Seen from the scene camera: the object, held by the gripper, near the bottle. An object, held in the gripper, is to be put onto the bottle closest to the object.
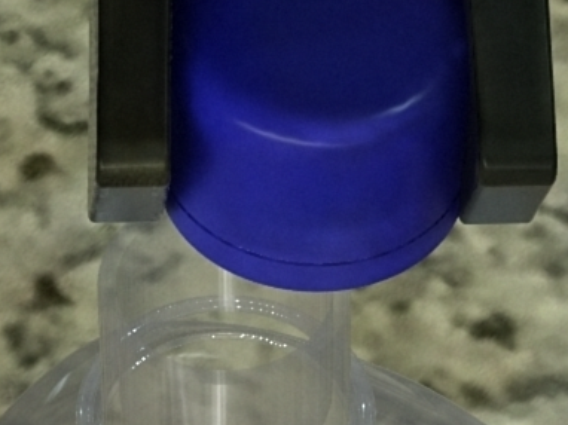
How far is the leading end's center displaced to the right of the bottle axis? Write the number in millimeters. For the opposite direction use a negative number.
+8.4
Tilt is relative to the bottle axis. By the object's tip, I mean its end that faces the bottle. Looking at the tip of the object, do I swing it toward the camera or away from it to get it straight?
Away
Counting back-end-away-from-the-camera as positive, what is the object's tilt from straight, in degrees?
2.1 degrees
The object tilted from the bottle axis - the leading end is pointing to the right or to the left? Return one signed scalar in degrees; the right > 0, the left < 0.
-1.3
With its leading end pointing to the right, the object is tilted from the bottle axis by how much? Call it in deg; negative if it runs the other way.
-1.3
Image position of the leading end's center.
[311, 177]
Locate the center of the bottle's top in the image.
[224, 284]
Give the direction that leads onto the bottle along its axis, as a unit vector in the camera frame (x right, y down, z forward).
[-0.02, 0.66, 0.75]
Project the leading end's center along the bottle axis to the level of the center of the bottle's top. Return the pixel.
[309, 285]
